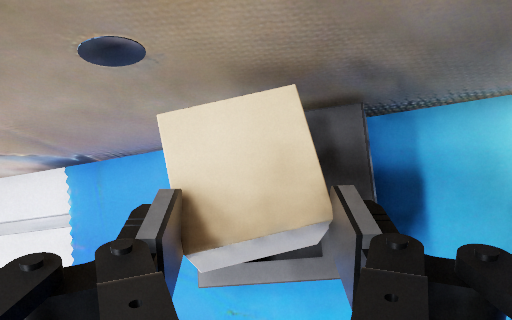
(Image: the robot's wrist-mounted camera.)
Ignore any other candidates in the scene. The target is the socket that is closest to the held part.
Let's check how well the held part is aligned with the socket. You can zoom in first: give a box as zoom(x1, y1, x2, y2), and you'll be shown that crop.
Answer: zoom(100, 30, 390, 320)
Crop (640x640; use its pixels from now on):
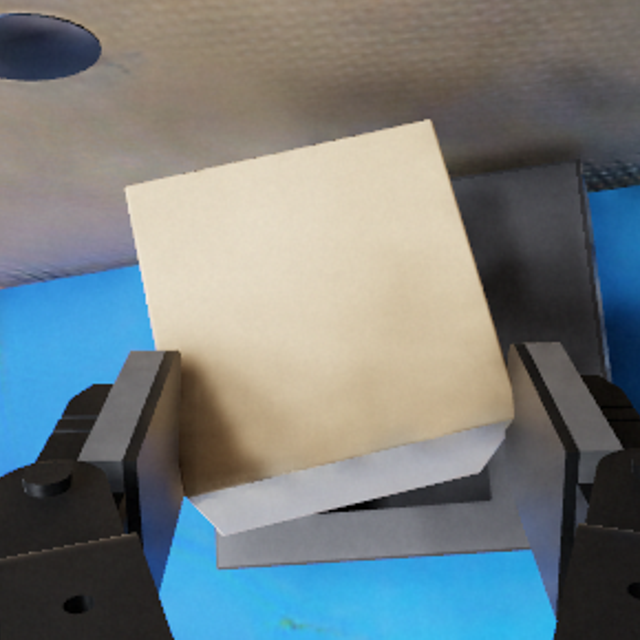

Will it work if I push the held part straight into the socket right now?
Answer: No. Tilt the held part's back end 13° toward the bottom of the picture and 12° to the far side, pivoting on its leading end. Twist it 10° clockwise, as seen from its back end. Then guide it straight in.

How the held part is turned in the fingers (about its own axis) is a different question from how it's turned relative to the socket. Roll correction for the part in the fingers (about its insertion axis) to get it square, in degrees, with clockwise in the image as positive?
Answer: 13°

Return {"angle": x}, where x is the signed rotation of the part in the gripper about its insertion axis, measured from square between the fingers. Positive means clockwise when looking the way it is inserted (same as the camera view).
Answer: {"angle": -13}
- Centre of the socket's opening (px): (367, 393)
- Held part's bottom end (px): (322, 378)
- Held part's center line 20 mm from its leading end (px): (320, 349)
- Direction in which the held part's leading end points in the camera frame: [0.00, 0.33, 0.95]
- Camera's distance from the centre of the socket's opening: 23.9 cm
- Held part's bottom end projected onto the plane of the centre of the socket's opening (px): (368, 393)
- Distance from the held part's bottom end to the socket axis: 0.3 mm
